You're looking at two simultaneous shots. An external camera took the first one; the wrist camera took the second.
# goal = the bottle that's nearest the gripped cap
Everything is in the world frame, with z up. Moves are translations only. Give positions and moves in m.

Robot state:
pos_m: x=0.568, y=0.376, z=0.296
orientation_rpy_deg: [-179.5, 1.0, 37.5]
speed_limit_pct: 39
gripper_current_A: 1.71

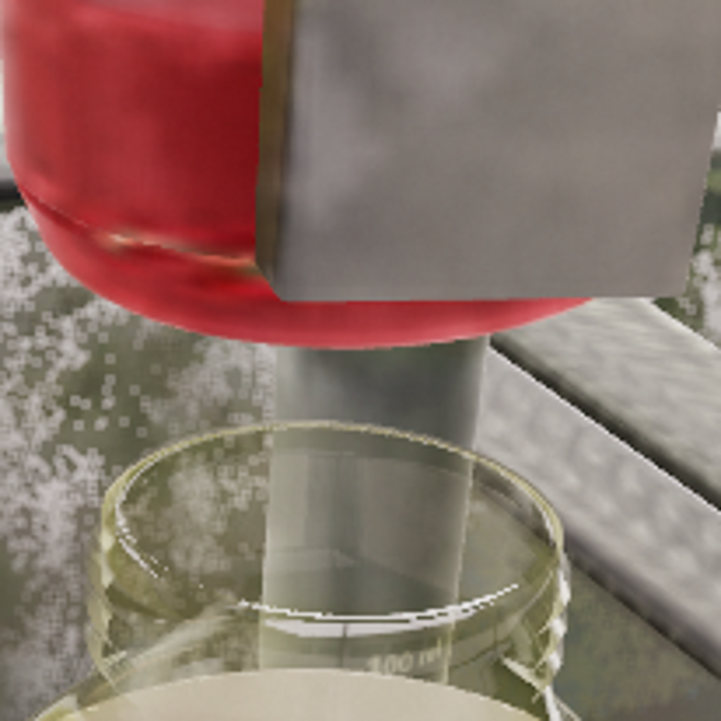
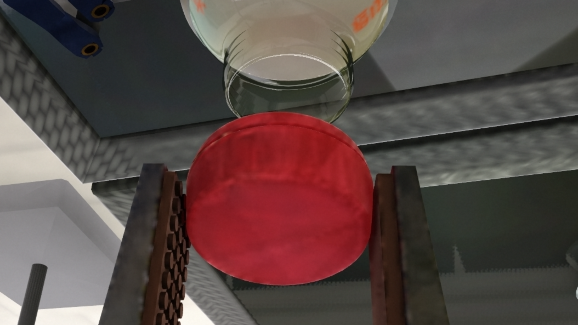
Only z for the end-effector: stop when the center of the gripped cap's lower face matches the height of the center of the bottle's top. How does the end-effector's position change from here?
x=0.000, y=0.000, z=-0.022

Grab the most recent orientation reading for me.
[-179.5, 1.0, 37.5]

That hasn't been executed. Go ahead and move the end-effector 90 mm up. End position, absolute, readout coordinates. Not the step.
x=0.568, y=0.376, z=0.386
